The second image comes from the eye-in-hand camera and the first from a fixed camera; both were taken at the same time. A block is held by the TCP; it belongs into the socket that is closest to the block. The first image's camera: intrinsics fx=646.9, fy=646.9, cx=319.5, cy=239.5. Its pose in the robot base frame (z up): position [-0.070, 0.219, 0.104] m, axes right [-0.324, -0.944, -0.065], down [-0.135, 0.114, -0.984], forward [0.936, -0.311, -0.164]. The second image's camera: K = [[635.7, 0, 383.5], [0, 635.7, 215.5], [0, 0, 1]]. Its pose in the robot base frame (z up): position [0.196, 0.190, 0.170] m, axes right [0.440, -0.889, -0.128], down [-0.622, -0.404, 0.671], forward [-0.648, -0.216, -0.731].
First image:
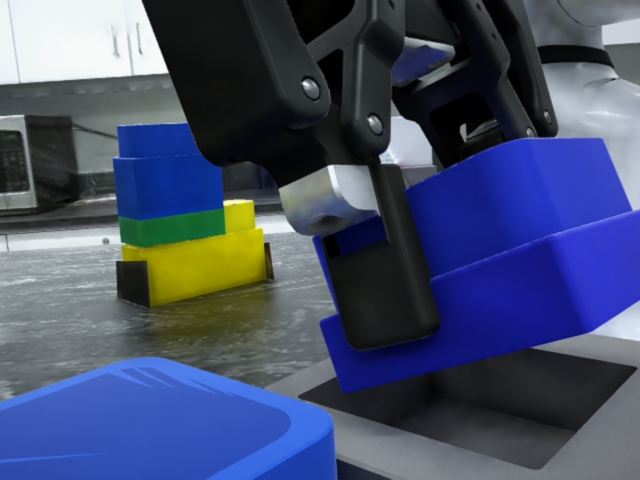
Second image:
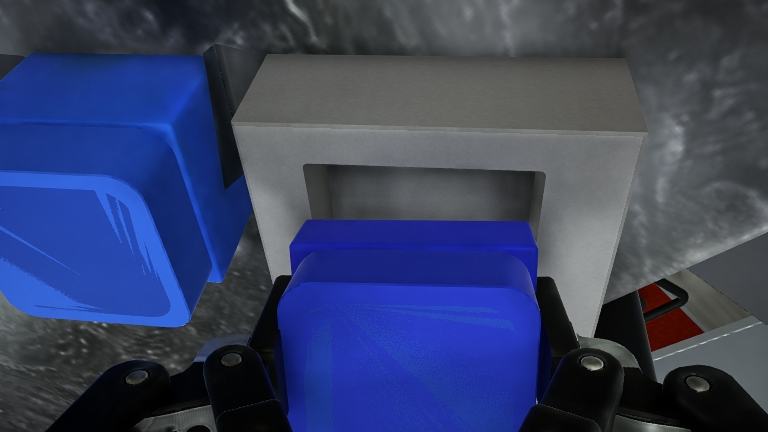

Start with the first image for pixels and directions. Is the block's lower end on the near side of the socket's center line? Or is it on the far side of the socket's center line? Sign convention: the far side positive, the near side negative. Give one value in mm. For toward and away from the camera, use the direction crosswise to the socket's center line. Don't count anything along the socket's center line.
-6.7

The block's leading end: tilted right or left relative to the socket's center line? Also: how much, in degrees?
19° right

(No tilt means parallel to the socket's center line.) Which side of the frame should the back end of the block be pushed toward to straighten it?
Right

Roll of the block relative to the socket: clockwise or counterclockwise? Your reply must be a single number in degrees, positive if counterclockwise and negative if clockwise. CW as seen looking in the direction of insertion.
1

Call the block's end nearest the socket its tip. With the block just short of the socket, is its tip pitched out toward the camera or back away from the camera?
Out toward the camera

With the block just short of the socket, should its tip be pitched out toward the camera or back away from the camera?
Back away from the camera

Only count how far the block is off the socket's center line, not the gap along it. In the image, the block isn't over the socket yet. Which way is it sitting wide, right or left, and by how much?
Right, 10.8 mm

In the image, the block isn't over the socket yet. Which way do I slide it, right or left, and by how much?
Left, 10.8 mm
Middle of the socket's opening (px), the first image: [469, 381]
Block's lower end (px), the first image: [512, 333]
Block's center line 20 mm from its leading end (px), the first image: [483, 256]
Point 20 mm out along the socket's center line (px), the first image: [467, 308]
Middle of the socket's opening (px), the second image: [423, 253]
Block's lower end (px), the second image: [416, 320]
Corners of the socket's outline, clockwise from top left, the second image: [301, 163], [546, 171], [523, 328], [329, 315]
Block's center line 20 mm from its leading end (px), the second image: [412, 357]
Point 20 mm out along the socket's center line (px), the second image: [417, 304]
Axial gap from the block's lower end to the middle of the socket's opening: 15.5 mm
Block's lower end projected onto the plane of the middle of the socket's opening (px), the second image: [420, 281]
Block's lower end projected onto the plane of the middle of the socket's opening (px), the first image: [513, 393]
